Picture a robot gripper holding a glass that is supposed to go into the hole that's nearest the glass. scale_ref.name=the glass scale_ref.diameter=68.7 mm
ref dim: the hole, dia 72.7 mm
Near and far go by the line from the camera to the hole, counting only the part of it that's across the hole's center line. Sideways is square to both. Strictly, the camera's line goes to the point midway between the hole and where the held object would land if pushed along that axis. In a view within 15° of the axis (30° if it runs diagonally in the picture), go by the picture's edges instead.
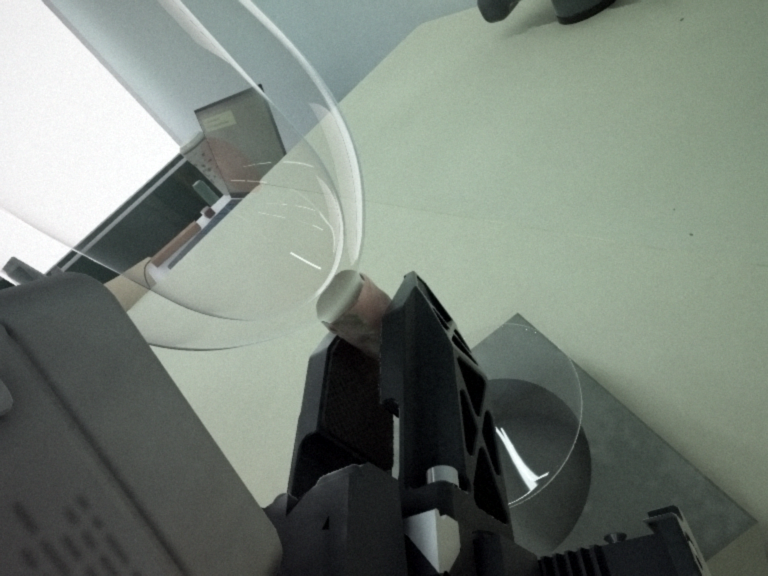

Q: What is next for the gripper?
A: Swing the glass's back end 8° right, pivoting on its leading end. Shift the glass 12 mm left and 5 mm closer to the camera. Then slide it straight in.
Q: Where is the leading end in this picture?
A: [485, 409]
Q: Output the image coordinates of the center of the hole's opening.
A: [487, 464]
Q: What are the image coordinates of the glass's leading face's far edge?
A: [437, 358]
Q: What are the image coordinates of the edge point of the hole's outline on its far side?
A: [438, 404]
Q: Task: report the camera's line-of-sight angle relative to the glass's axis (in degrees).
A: 37°
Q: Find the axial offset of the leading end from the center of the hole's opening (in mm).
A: 18 mm
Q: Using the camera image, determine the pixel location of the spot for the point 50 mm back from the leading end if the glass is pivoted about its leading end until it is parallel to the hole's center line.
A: [418, 326]
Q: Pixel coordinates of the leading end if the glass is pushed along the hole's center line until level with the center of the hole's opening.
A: [504, 432]
